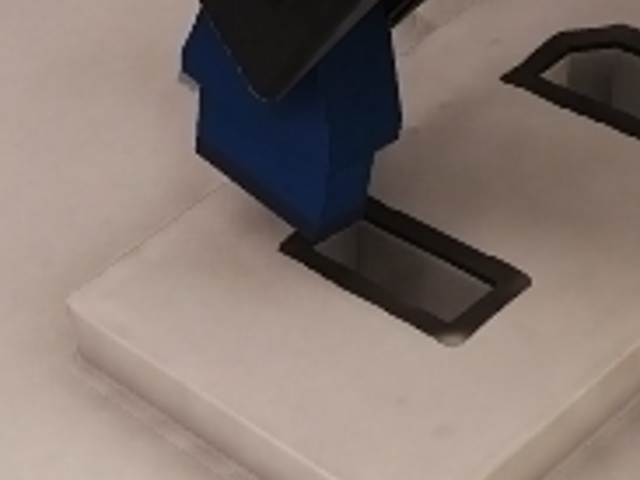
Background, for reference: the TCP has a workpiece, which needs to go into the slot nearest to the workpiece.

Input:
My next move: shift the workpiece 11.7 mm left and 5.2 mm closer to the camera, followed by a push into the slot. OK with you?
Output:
Not yet. That move goes the wrong way. Swing the workpiece's upper end 11 degrees left, pivoting on its lower end. Turn it 3 degrees counterclockwise, as seen from its upper end. Move the workpiece 11.7 mm right and 5.2 mm closer to the camera. Then slide it straight in.
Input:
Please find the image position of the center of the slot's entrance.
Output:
(400, 263)
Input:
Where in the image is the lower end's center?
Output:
(277, 184)
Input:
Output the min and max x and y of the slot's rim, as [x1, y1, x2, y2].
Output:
[305, 207, 500, 324]
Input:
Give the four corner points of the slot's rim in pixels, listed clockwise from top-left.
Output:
(305, 245), (355, 207), (500, 282), (449, 324)
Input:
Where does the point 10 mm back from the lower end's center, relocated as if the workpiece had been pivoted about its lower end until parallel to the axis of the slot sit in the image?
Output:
(268, 99)
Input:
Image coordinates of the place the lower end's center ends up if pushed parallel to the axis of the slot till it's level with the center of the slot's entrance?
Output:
(283, 242)
